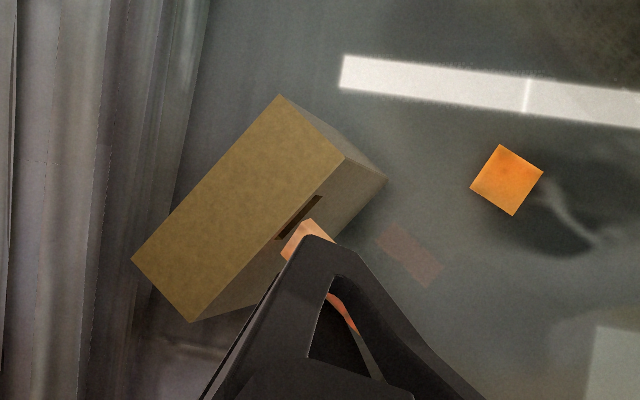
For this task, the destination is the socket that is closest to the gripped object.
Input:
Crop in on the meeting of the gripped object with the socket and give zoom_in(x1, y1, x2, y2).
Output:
zoom_in(230, 140, 380, 290)
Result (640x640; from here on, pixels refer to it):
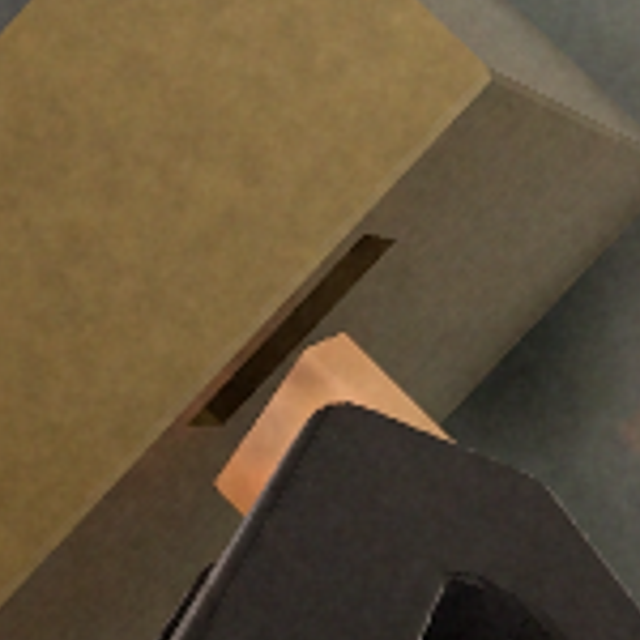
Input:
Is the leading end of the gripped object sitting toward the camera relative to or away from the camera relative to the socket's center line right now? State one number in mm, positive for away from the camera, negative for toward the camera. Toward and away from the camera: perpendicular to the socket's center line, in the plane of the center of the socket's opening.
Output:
-1.8
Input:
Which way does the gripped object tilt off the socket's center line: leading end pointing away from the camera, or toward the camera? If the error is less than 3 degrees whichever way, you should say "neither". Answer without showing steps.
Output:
away
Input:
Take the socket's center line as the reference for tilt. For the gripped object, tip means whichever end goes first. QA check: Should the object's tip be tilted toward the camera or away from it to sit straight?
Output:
The tip should be tilted 4.7° toward the camera.
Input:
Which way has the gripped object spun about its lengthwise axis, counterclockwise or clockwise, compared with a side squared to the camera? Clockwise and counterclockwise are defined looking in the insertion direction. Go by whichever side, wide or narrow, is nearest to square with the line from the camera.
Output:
counterclockwise
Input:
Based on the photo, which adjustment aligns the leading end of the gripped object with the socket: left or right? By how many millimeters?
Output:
3.7 mm right
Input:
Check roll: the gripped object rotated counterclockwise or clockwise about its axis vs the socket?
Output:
counterclockwise
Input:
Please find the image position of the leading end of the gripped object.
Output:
(278, 409)
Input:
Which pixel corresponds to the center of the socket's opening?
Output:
(292, 332)
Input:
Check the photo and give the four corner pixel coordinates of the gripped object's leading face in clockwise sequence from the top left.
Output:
(306, 348), (343, 332), (251, 466), (213, 484)
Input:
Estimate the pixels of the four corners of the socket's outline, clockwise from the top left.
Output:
(364, 233), (396, 240), (223, 425), (184, 426)
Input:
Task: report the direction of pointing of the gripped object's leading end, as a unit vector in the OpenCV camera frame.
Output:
[-0.69, -0.67, 0.28]
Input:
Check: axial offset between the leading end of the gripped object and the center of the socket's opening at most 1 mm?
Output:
no
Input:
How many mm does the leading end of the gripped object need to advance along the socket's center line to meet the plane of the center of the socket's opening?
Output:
3.0 mm
